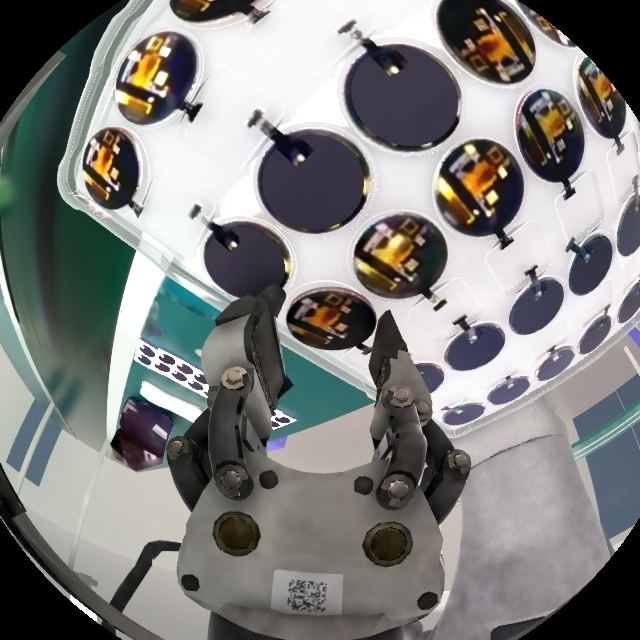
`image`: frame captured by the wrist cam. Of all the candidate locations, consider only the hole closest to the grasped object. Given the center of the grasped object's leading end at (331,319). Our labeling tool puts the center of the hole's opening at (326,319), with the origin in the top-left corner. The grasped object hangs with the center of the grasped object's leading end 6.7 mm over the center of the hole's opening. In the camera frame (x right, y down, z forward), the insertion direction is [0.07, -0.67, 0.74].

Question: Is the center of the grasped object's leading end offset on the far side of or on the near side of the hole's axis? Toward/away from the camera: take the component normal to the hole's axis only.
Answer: near side
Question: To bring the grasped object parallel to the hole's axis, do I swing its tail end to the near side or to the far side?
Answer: near side
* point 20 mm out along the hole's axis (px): (323,347)
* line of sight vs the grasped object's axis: 48°
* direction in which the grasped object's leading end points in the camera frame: [0.05, -0.74, 0.66]
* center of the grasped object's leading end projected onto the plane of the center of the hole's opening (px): (331,311)
